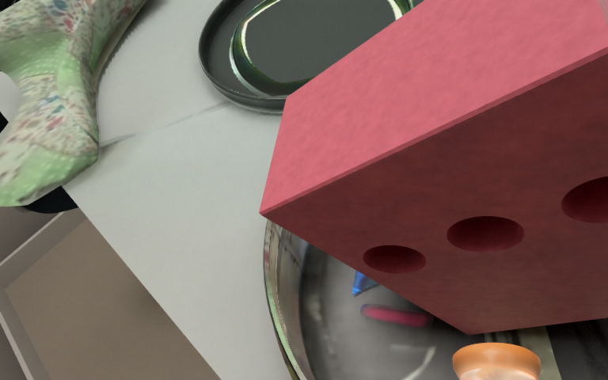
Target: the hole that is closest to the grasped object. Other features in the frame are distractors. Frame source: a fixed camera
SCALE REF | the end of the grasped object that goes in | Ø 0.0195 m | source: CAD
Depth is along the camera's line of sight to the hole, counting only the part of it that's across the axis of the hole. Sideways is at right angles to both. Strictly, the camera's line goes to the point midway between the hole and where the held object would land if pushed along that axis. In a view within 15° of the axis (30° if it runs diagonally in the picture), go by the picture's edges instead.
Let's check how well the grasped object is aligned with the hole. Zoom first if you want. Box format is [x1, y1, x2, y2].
[338, 110, 608, 380]
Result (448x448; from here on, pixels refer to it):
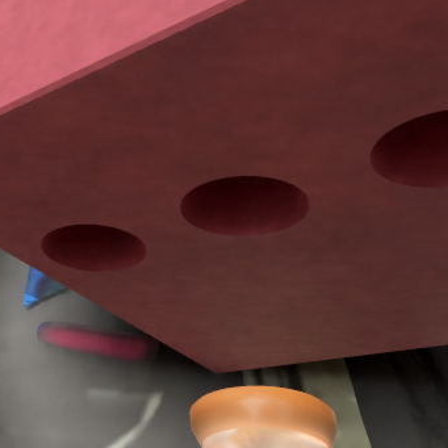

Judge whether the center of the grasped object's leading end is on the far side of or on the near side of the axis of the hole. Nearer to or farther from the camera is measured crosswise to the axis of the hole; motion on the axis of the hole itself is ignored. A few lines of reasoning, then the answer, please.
Leading end at [260, 411], hole at [243, 207]
Gap along the axis ≈ 32.9 mm
Pushed straight in, it lands at [243, 213]
Its miss has a component of 5.5 px to the far side
Scale that way ≈ 2.92 px/mm
Offset = 5.5 / 2.92 = 1.9 mm
Final answer: far side

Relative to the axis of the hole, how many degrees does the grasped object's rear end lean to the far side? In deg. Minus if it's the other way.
-6
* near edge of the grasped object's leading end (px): [257, 383]
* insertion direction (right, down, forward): [0.15, -0.82, 0.55]
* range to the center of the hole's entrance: 13.7 cm
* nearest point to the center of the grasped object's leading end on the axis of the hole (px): [259, 407]
